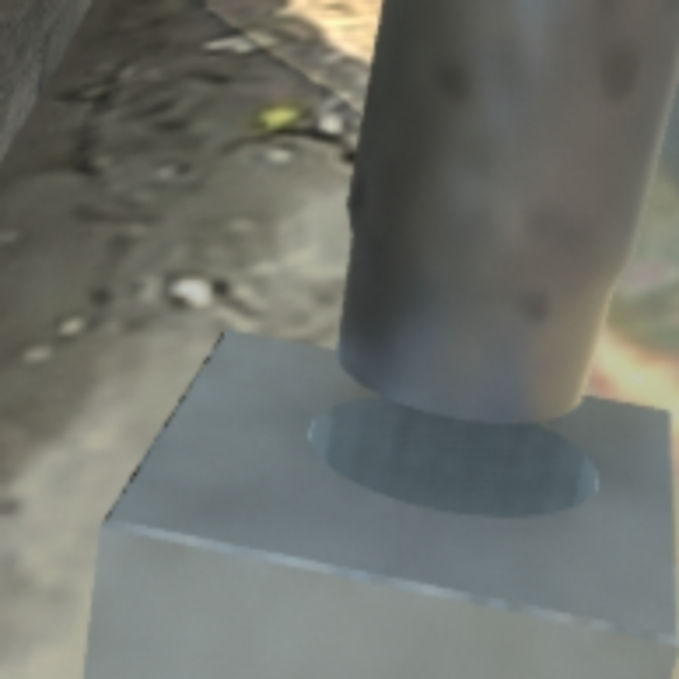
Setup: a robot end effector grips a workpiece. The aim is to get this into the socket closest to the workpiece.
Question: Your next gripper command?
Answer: Move the workpiece 1 mm to the right and 2 mm nearer to the camera. Then guide it straight in.
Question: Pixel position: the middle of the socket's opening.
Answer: (452, 452)
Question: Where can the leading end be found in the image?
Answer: (458, 371)
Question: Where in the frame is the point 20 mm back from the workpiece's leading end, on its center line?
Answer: (500, 172)
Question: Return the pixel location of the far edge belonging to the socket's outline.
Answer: (462, 401)
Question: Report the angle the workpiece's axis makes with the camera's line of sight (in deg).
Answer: 69
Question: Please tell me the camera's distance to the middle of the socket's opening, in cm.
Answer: 18.7 cm
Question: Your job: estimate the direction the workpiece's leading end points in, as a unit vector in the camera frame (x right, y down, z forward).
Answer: [-0.11, 0.89, 0.45]
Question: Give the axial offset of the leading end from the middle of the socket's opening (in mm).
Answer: 8
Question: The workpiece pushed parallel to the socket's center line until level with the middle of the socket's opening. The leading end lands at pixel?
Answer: (444, 444)
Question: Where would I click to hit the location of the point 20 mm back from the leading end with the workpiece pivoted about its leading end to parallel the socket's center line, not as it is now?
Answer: (497, 171)
